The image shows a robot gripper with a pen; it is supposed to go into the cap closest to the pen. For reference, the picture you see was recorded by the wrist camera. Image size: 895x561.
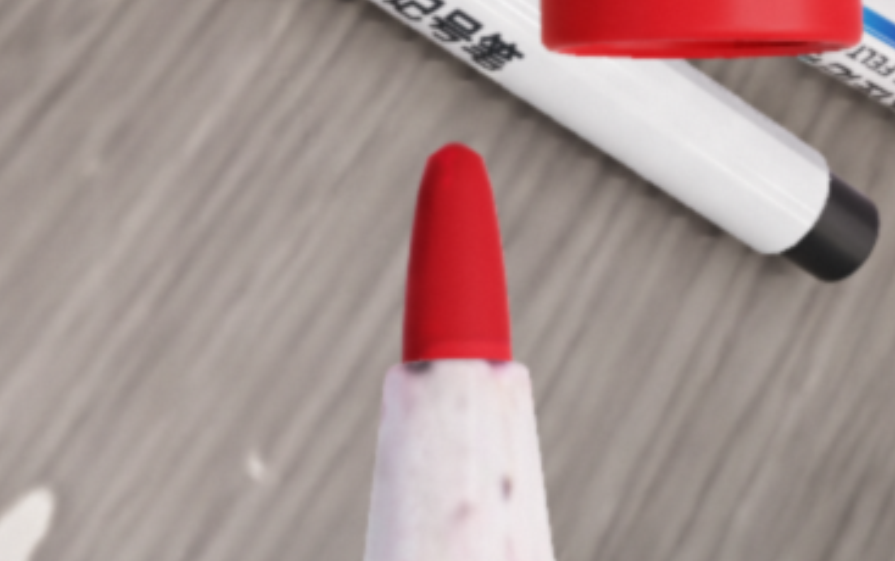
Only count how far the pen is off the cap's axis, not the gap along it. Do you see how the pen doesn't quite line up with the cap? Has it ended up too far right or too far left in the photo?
It's ended up too far left.

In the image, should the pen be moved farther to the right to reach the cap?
Yes

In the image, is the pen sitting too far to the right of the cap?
No

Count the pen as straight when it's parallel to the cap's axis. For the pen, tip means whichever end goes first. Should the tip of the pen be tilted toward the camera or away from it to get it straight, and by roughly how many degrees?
Toward the camera, 12°
